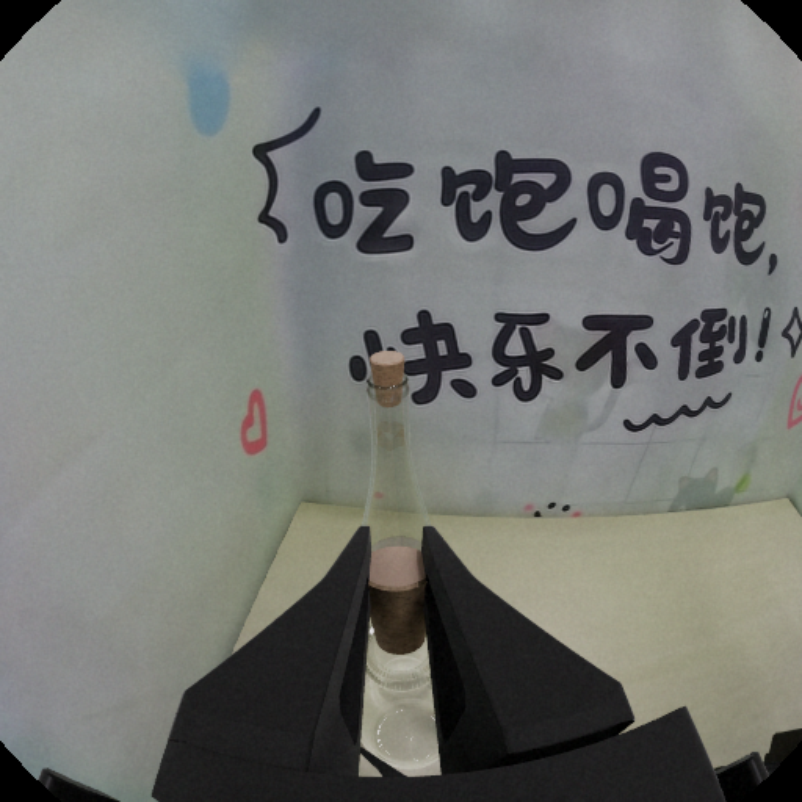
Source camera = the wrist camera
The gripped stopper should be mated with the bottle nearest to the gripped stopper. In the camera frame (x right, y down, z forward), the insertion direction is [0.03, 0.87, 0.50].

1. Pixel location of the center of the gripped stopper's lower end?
(400, 638)

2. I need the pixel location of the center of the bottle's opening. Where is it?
(401, 643)

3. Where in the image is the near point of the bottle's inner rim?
(403, 671)

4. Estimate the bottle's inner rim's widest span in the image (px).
62 px

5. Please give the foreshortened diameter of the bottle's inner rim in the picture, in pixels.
53 px

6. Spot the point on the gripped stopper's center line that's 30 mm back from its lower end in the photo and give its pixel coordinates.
(397, 573)

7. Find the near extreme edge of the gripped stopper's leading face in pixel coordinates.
(402, 656)

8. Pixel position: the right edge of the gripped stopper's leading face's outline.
(425, 636)

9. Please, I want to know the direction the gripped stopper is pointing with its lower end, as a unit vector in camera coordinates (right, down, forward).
[0.03, 0.98, 0.18]

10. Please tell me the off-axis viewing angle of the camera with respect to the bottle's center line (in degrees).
22°

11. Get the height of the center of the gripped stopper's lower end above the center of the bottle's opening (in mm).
5.9 mm

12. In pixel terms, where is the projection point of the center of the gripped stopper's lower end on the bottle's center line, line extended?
(400, 637)

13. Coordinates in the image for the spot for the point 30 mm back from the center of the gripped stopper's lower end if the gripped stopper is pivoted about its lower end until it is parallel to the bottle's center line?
(397, 599)

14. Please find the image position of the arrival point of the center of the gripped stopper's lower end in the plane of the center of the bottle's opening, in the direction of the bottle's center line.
(401, 644)

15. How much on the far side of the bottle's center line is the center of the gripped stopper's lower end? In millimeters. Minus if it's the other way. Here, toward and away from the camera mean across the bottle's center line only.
-0.4

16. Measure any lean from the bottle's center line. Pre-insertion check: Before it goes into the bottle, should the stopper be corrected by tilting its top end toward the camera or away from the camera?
Its top end should be tilted 20° toward the camera.

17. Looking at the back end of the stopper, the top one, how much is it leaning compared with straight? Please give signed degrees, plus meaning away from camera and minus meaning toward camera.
+20°
